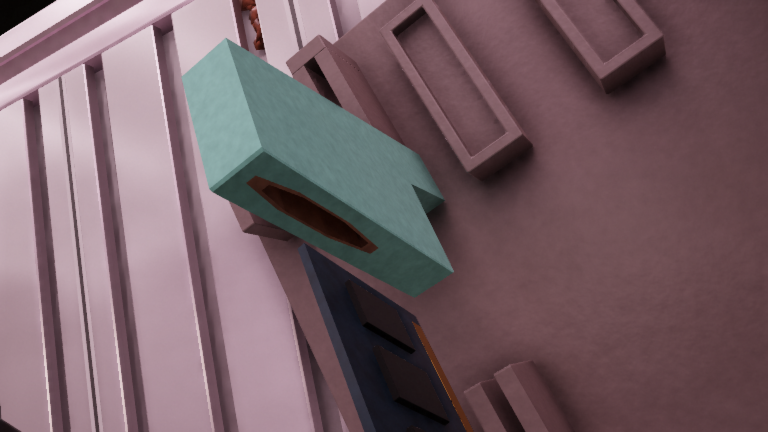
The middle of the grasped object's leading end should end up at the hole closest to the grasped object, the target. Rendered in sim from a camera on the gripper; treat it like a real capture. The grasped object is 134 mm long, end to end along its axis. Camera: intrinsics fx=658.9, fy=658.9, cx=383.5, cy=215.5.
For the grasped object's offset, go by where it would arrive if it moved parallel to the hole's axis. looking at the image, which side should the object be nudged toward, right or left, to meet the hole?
left
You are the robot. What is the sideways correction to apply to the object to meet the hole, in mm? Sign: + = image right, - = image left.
-3 mm
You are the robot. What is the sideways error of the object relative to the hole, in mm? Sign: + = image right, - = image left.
+3 mm
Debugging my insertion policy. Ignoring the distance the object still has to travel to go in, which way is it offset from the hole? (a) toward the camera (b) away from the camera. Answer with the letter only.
a
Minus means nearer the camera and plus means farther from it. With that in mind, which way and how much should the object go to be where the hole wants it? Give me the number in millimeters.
+7 mm
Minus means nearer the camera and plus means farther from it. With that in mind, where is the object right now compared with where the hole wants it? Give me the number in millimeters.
-7 mm
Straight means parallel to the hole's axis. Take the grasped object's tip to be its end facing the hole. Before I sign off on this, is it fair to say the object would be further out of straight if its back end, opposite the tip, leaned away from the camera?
No
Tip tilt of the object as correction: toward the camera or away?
As correction, the tip should be tilted 10.8° toward the camera.
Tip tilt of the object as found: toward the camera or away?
As found, the tip is tilted 10.8° away from the camera.
